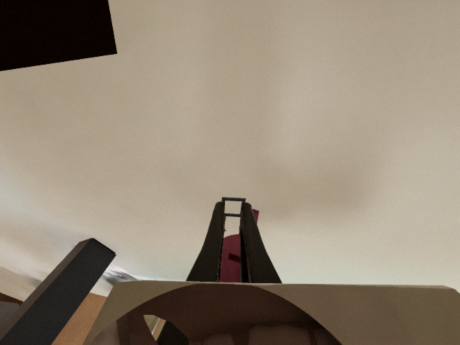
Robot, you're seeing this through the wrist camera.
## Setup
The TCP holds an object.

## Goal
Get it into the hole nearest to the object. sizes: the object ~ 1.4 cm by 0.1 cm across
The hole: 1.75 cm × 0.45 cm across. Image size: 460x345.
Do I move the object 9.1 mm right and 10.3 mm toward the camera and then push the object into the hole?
Not yet. Tilt the object's tail end 5.6 deg away from the camera, pivoting on its leading end. Twist it 16.7 deg clockwise, as seen from its tail end. Then make that move, and slide it straight in.
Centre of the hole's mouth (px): (239,259)
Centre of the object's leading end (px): (232,216)
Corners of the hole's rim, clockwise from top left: (229,252), (252,260), (250,266), (227,258)
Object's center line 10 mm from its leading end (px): (232,207)
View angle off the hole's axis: 27.1 deg
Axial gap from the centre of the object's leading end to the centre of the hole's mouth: 35.0 mm
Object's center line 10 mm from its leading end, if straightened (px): (233,205)
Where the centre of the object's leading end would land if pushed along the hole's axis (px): (229,244)
